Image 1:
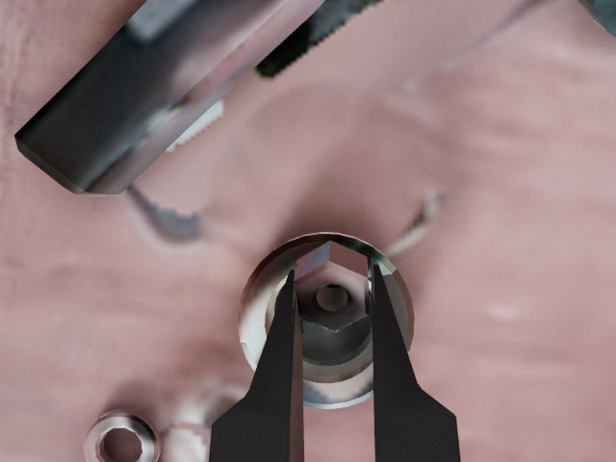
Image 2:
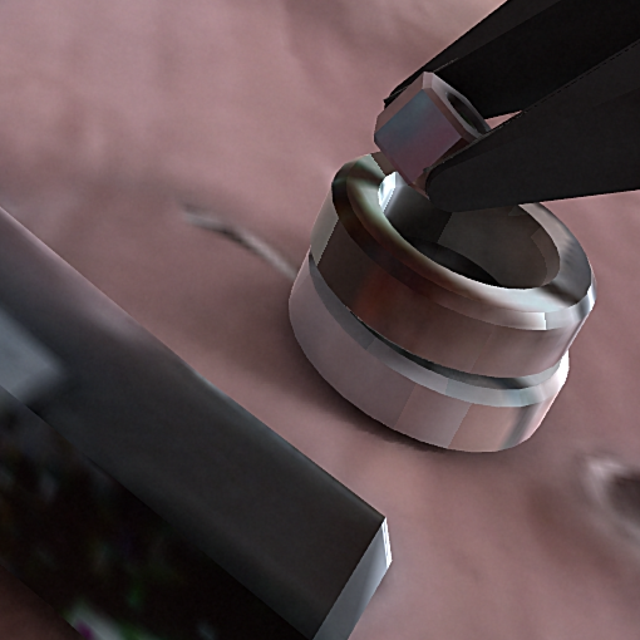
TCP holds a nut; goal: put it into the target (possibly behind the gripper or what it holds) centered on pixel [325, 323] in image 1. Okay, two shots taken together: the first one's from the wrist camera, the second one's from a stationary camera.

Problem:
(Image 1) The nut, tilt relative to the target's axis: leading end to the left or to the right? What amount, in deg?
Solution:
1° right
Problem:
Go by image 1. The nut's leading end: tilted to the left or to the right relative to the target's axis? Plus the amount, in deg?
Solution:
1° right
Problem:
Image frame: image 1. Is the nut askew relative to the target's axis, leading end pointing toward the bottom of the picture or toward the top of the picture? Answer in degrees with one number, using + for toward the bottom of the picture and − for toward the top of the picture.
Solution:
-24
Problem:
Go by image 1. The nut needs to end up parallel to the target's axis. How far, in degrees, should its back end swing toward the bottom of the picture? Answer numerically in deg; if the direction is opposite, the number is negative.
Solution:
-24
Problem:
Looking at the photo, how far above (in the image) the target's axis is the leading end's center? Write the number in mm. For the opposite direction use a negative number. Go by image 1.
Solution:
11
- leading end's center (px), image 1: [333, 273]
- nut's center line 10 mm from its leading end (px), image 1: [332, 300]
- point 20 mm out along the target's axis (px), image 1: [323, 343]
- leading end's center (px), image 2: [409, 166]
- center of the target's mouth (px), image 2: [469, 226]
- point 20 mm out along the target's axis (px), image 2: [534, 100]
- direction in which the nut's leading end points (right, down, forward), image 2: [-0.68, 0.65, 0.34]
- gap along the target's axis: 6 mm
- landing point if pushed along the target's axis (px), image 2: [390, 205]
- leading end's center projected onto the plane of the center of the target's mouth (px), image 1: [333, 270]
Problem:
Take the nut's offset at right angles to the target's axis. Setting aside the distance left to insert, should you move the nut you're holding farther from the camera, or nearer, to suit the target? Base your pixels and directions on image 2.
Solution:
Farther
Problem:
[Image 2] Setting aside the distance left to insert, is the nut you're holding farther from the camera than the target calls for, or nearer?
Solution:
Nearer
